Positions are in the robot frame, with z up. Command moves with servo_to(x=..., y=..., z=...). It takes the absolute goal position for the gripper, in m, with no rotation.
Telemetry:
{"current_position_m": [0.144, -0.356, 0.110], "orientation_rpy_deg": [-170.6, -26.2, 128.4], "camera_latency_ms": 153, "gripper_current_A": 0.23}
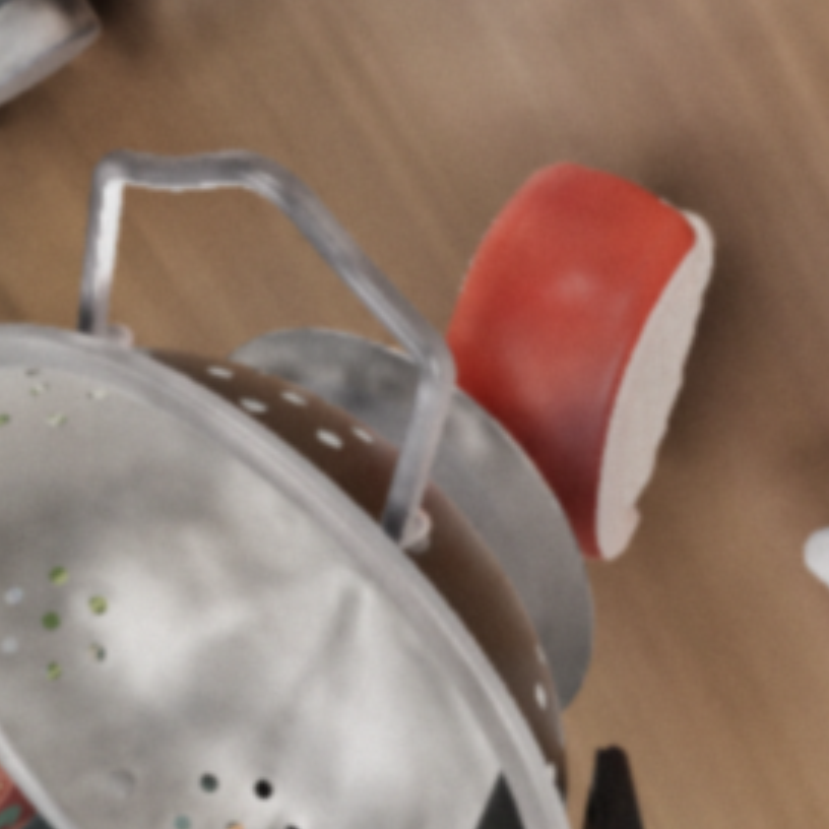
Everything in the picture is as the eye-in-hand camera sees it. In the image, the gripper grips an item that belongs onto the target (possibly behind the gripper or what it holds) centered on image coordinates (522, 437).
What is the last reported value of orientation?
[-170.6, -26.2, 128.4]

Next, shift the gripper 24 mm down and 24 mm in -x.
servo_to(x=0.120, y=-0.356, z=0.086)
